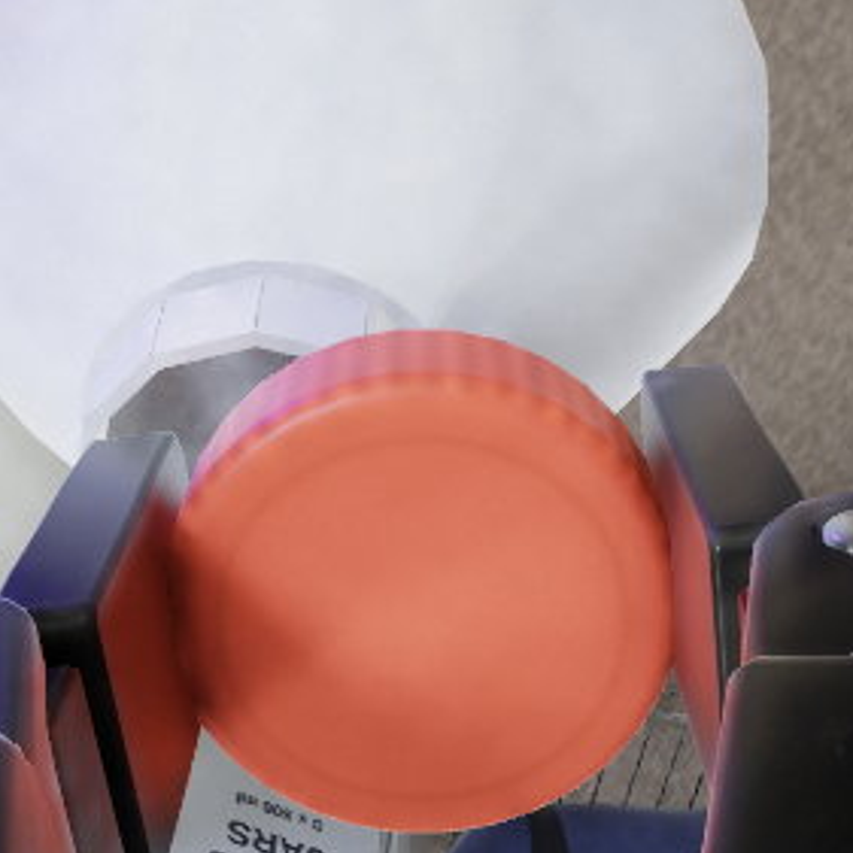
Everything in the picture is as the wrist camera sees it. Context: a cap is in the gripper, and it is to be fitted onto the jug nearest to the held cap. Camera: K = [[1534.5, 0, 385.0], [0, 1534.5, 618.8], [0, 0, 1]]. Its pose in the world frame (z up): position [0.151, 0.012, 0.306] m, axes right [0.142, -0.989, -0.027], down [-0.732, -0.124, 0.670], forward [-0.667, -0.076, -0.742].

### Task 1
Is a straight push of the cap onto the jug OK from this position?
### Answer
Not yet. Swing the cap's back end 13° away from the camera, pivoting on its leading end. Move the cap 13 mm left and 1 mm away from the camera. Then slide it straight on.
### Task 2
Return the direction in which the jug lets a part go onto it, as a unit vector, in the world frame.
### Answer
[0.00, 0.00, -1.00]
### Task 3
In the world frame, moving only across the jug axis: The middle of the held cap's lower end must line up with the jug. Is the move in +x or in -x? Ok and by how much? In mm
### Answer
-x, 2 mm
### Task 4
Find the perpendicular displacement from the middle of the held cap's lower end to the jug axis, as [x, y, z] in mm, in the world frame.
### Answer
[-2.1, 13.2, 0.0]
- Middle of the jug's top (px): [267, 503]
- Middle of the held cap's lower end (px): [421, 554]
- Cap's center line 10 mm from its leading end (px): [421, 611]
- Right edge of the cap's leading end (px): [659, 573]
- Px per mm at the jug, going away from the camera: 9.1
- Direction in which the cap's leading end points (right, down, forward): [0.02, -0.48, 0.88]
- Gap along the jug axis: 7 mm
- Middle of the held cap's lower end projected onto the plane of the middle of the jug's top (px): [422, 504]
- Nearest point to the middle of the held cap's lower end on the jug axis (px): [260, 553]
